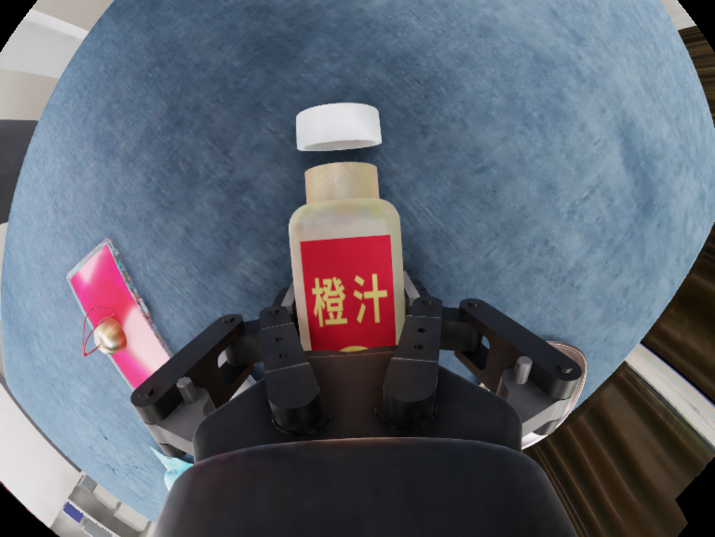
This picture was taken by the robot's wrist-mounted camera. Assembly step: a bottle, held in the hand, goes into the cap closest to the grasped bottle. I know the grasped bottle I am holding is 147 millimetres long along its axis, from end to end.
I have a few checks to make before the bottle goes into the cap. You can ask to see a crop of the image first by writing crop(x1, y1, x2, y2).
crop(220, 20, 560, 360)
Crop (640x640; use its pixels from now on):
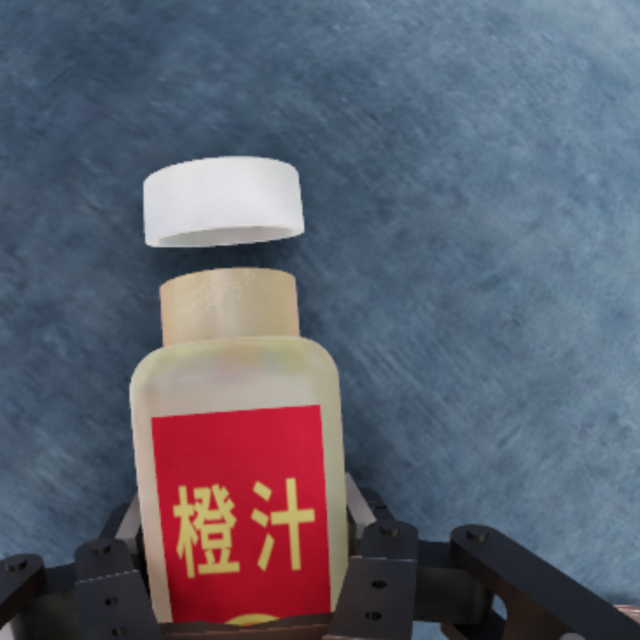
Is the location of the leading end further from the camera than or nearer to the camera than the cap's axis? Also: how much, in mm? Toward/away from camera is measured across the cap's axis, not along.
Can't tell exactly from this view: somewhere between 8.0 mm nearer and 8.0 mm further. I'd look again from closer, or from another side.
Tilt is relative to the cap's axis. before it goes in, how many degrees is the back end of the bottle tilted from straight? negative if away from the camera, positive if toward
+11°
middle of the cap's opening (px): (224, 236)
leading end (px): (227, 284)
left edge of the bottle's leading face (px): (160, 290)
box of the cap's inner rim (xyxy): [154, 226, 296, 246]
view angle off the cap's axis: 83°
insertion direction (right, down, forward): [-0.07, -0.95, -0.31]
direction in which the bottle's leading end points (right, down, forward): [-0.07, -0.99, -0.12]
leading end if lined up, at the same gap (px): (228, 284)
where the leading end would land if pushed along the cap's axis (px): (224, 239)
